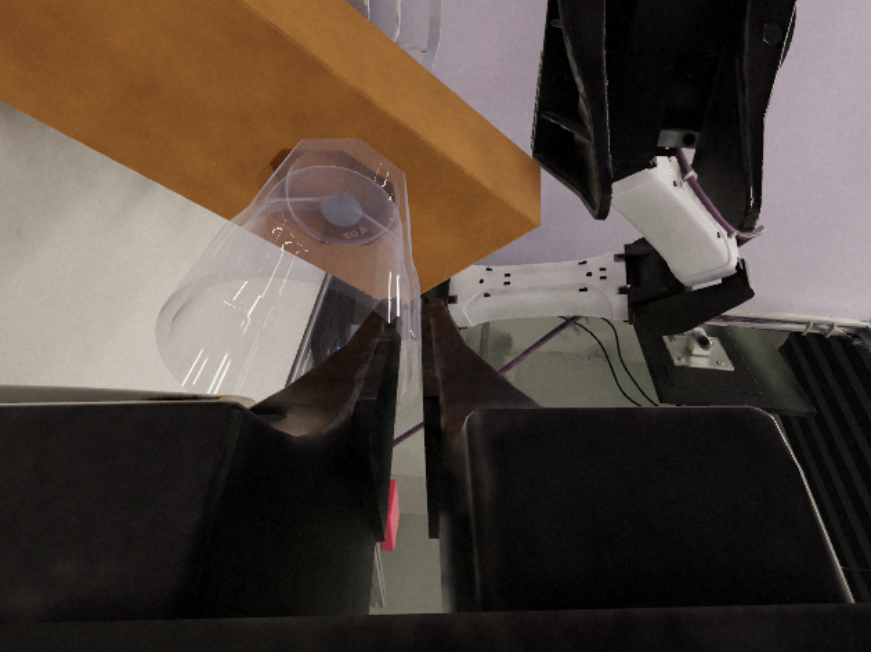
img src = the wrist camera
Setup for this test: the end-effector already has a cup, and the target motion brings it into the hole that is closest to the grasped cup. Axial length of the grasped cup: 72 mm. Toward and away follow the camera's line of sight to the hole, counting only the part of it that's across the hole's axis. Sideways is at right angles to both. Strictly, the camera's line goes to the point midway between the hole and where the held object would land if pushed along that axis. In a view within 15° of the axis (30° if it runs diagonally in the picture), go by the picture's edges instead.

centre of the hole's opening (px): (329, 202)
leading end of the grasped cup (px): (342, 196)
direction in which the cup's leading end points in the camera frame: [0.01, -0.68, 0.73]
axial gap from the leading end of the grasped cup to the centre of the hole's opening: 7.3 mm
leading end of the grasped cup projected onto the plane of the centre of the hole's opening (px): (347, 181)
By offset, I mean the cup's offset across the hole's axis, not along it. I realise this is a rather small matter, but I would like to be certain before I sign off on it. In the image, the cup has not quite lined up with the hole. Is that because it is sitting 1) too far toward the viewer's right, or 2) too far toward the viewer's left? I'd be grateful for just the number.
1
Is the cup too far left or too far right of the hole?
right
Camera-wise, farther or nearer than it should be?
Nearer
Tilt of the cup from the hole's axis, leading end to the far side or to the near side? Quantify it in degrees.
12° to the far side
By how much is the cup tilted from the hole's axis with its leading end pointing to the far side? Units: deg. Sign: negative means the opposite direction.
12
